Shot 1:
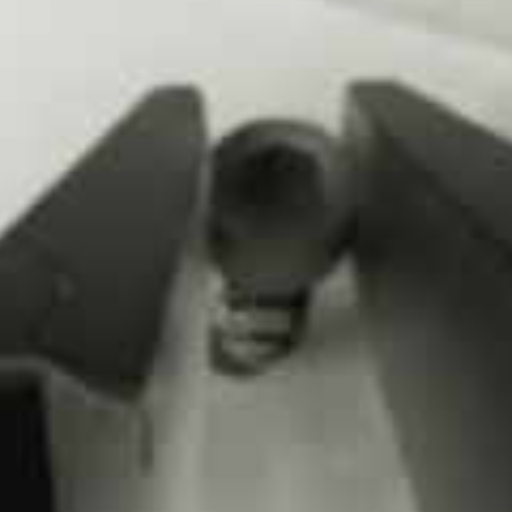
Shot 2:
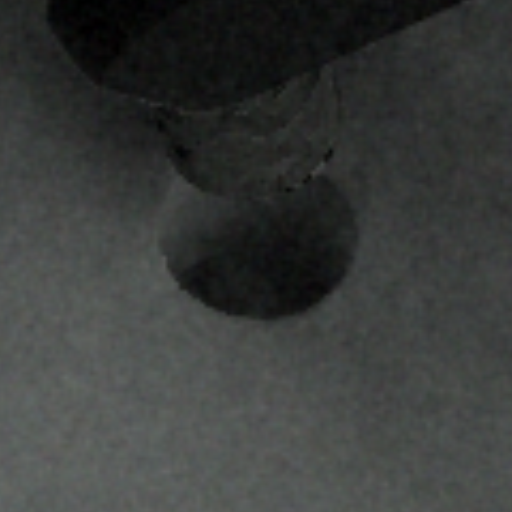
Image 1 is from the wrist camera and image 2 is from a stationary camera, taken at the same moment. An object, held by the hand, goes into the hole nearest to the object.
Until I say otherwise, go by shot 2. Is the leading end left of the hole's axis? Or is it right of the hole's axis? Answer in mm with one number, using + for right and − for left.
-0.5
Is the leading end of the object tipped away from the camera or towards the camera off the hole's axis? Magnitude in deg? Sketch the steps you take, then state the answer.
Leading end at (254,126)
10 mm back along its center line: (216,19)
If it were straight, that would be at (265,3)
The difference has a component of 16.6 px towards the camera
At about 19.07 px/mm, that's 16.6 / 19.07 = 0.9 mm
Its rear end leans asin(0.9 / 10) = 5° that way, so its leading end points away from the camera
So: 5 degrees away
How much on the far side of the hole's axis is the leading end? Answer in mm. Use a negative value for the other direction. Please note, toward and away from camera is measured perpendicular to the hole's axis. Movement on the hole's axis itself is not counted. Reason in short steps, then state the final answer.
Leading end at (254,126), hole at (256,231)
Gap along the axis ≈ 6.2 mm
Pushed straight in, it lands at (248,199)
Its miss has a component of 31.7 px away from the camera
Scale that way ≈ 18.61 px/mm
Offset = 31.7 / 18.61 = 1.7 mm
So: 1.7
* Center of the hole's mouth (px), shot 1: (242,335)
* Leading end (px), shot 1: (260,328)
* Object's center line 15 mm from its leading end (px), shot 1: (270,258)
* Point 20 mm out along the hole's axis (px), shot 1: (243,290)
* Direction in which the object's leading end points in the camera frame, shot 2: [0.17, 0.50, 0.85]
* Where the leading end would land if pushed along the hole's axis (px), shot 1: (259,340)
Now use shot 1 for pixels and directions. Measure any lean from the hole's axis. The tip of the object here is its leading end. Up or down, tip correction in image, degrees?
Up 13°
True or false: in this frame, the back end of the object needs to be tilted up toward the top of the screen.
False
